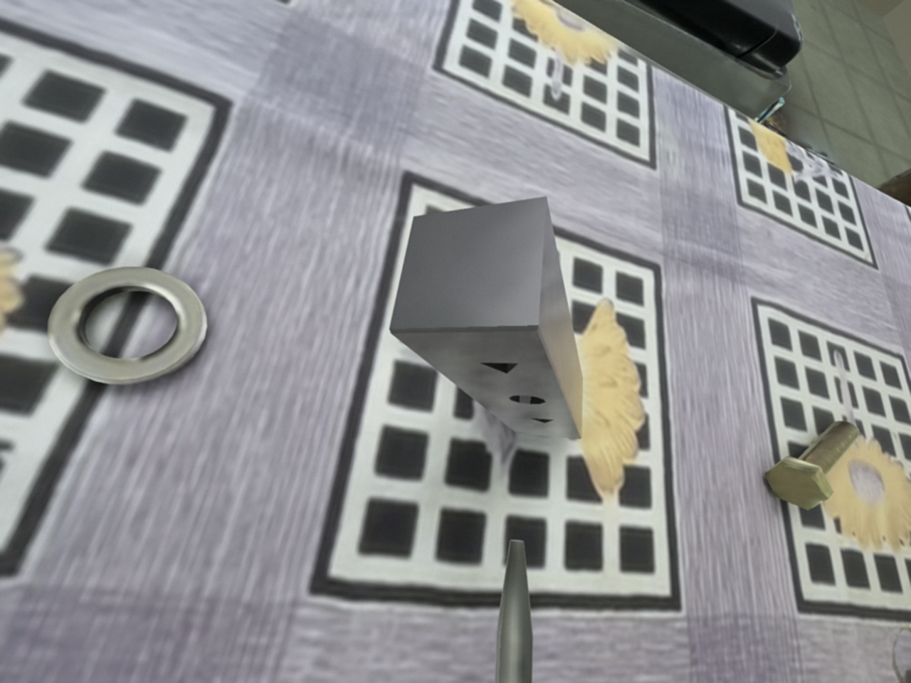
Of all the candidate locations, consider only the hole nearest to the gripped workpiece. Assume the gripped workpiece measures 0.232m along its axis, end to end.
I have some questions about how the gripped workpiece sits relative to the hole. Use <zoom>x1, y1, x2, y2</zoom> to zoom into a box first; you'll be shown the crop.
<zoom>390, 303, 770, 683</zoom>
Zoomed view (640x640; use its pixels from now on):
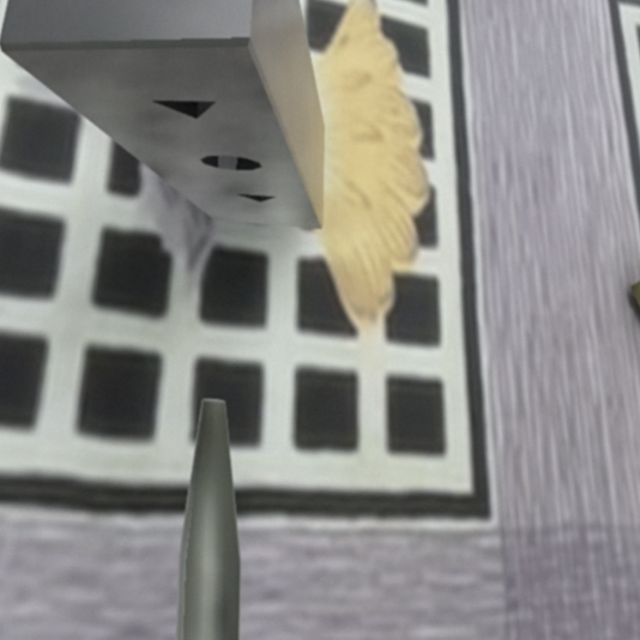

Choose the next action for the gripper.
Move the gripped workpiece 3.1 mm closer to the camera. Then guide it straight in.

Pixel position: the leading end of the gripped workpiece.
(213, 400)

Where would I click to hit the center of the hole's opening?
(230, 163)

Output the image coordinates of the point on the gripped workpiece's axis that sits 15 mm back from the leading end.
(207, 562)

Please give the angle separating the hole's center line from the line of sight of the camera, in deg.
77 degrees

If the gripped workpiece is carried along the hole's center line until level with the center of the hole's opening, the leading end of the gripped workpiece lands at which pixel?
(230, 168)
